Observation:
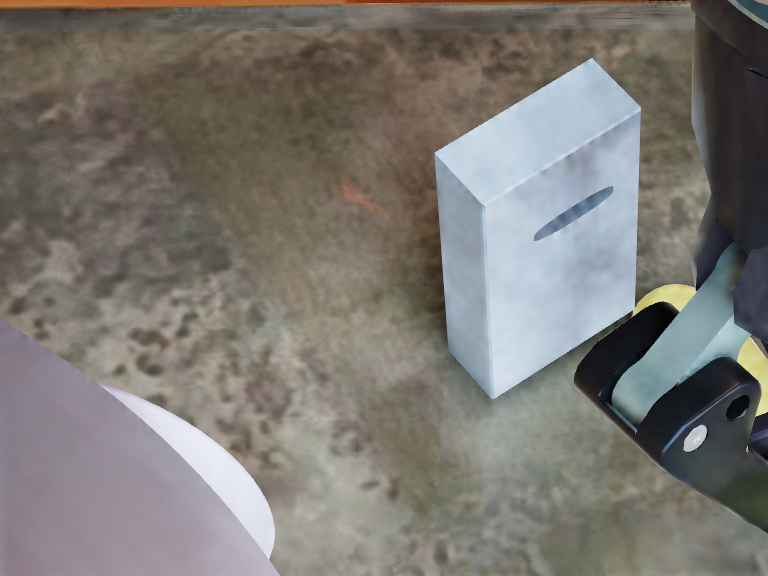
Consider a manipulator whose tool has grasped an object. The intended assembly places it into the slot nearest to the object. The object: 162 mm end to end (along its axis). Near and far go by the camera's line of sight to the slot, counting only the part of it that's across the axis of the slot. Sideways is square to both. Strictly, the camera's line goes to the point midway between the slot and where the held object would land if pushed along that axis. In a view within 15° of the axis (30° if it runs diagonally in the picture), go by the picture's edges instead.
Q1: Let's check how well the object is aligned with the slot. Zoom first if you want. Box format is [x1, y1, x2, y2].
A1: [418, 130, 768, 480]
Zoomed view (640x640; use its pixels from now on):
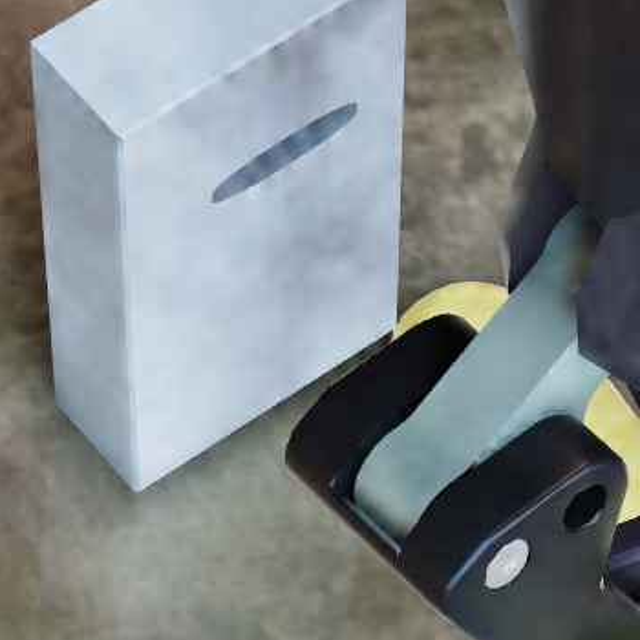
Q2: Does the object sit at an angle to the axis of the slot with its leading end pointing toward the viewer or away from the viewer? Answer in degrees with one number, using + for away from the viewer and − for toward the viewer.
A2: 3
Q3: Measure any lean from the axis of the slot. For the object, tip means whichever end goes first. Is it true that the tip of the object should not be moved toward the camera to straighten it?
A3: No
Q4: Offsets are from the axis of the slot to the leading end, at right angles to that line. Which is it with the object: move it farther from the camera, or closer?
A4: Move it closer to the camera, 4.6 mm.
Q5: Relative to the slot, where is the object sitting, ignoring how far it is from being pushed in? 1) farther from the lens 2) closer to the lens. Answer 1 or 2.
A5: 1
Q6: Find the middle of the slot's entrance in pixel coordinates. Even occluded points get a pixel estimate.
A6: (285, 152)
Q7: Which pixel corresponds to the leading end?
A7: (423, 299)
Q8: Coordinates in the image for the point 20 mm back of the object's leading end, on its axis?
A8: (522, 404)
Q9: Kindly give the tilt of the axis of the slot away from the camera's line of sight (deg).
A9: 62
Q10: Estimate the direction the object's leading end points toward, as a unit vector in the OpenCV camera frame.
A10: [-0.55, -0.64, 0.53]
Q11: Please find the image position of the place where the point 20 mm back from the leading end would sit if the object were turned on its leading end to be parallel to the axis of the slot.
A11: (524, 406)
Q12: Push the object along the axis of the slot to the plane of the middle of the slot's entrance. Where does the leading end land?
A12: (296, 165)
